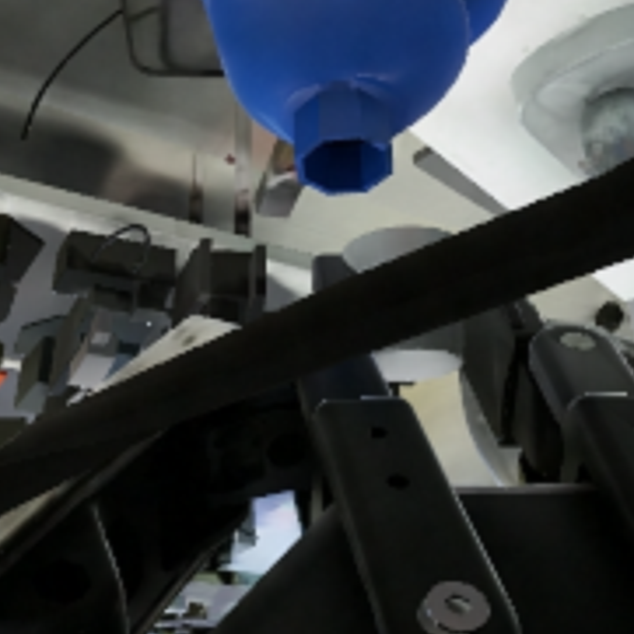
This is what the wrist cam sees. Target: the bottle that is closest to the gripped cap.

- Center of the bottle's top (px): [344, 166]
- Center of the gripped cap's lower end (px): [404, 253]
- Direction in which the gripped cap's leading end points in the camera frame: [0.00, -0.91, 0.41]
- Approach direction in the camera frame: [0.00, -0.86, 0.51]
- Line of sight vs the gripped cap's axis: 65 deg
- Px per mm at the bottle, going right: 5.2
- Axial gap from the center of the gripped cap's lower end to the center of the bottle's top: 12.9 mm
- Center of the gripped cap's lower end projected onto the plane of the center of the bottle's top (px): [398, 199]
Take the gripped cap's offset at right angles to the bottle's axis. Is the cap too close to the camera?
No.
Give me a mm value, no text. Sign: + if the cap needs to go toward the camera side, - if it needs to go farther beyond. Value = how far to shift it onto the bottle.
12.9
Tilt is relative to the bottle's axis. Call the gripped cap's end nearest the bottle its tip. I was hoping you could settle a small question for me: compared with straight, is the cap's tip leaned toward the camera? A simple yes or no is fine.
Yes
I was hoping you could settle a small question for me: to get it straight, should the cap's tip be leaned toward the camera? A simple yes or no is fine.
No
